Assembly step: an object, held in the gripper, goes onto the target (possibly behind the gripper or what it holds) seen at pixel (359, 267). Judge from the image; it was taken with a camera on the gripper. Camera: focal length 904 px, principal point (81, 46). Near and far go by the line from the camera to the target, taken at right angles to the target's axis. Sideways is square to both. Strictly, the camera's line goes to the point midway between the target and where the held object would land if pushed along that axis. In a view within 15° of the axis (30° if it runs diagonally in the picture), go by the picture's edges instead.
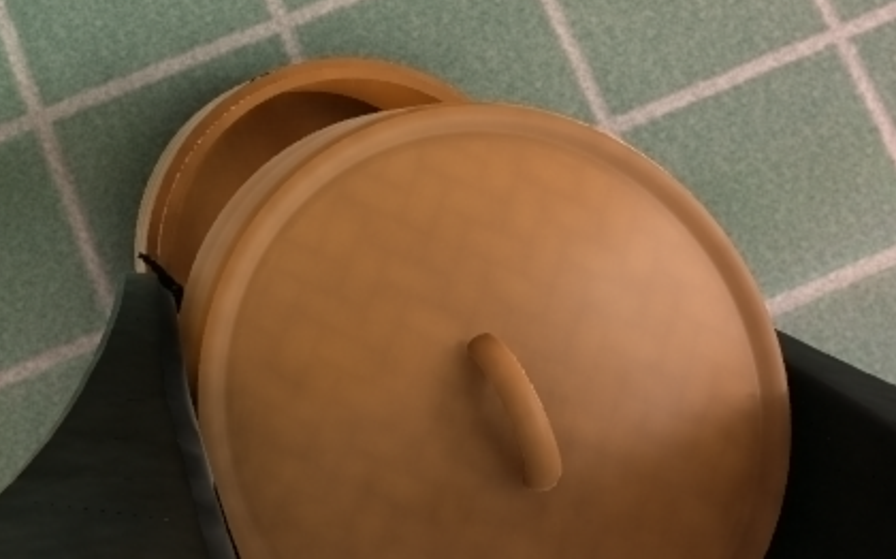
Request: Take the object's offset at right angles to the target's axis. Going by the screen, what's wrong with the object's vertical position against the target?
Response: It's low
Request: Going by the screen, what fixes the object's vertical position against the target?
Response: Bring it higher
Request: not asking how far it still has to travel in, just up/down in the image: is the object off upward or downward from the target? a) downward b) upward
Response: a
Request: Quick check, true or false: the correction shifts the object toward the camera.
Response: True
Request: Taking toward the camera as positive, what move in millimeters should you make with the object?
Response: 5.3 mm
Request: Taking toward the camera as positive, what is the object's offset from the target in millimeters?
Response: -5.3 mm
